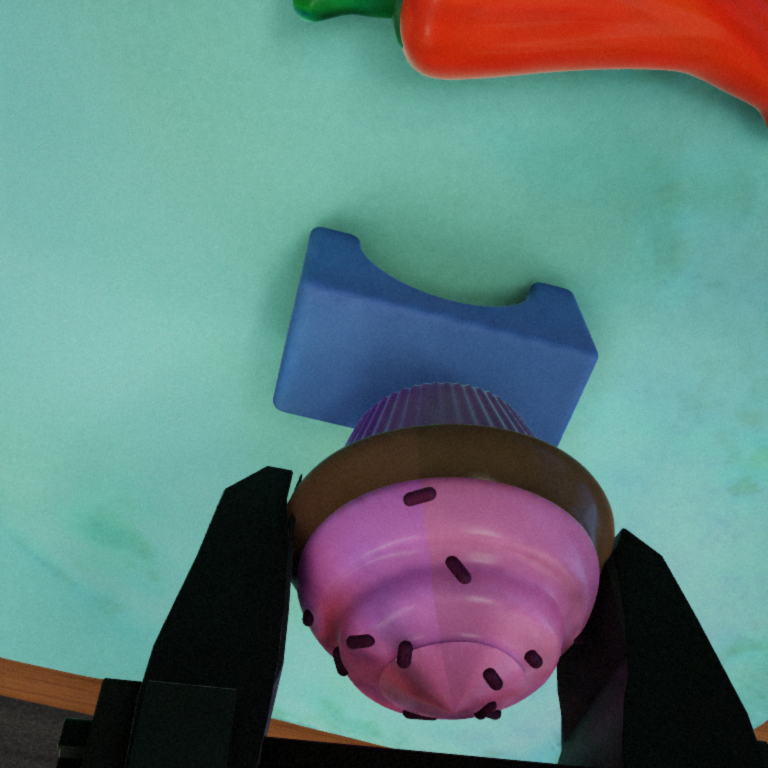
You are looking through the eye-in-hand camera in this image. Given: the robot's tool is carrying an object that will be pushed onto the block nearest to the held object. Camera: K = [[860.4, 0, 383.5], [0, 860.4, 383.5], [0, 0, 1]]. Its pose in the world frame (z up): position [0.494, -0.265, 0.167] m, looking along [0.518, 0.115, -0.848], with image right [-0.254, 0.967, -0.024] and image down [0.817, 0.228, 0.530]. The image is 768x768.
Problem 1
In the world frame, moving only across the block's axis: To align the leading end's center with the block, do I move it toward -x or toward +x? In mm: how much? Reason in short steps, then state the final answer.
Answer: Move to the right ≈ -0.4 mm, along [-0.32, 0.95, 0.00]
Move further from the camera ≈ -0.3 mm, along [0.95, 0.32, 0.00]
x: -0.4 × -0.32 + -0.3 × 0.95 = -0.2 mm
So: 0.2 mm -x
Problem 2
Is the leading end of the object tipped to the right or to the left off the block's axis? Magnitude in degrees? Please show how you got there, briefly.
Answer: Leading end at x=439, y=444
50 mm back along its center line: x=454, y=708
If it were straight, that would be at x=451, y=675
The difference has a component of 1.5 px to the right
At about 7.72 px/mm, that's 1.5 / 7.72 = 0.2 mm
Its tail end leans asin(0.2 / 50) = 0° that way
So: 0°
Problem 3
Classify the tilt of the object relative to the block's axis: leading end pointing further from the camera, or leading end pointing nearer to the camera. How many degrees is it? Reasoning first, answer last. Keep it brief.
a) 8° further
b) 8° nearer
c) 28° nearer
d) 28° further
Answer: If it were straight, the object would be seen about 36° from end-on
It's seen about 44° from end-on
Its tail end leans 44 - 36 = 8° further from the camera, so its leading end points nearer to the camera
So: b
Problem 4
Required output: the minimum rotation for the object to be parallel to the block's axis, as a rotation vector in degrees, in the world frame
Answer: [3, -8, 0]
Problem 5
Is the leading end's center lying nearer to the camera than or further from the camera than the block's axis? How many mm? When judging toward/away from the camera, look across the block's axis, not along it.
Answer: 0.3 mm further
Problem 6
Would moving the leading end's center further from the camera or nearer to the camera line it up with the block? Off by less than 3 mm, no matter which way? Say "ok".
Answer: ok
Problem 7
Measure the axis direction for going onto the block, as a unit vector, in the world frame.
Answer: [0.00, 0.00, -1.00]
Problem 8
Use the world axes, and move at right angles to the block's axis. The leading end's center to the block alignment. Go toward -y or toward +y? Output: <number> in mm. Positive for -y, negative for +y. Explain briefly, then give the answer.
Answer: Move to the right ≈ -0.4 mm, along [-0.32, 0.95, 0.00]
Move further from the camera ≈ -0.3 mm, along [0.95, 0.32, 0.00]
y: -0.4 × 0.95 + -0.3 × 0.32 = -0.5 mm
So: 0.5
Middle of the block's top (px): x=434, y=386
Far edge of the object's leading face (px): x=442, y=503
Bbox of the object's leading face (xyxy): [351, 376, 527, 503]
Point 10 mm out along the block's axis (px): x=435, y=415
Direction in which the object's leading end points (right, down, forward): [0.01, -0.65, 0.76]
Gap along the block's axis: 18.7 mm
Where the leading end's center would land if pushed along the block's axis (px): x=436, y=387
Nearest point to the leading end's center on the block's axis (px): x=436, y=442
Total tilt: 8°
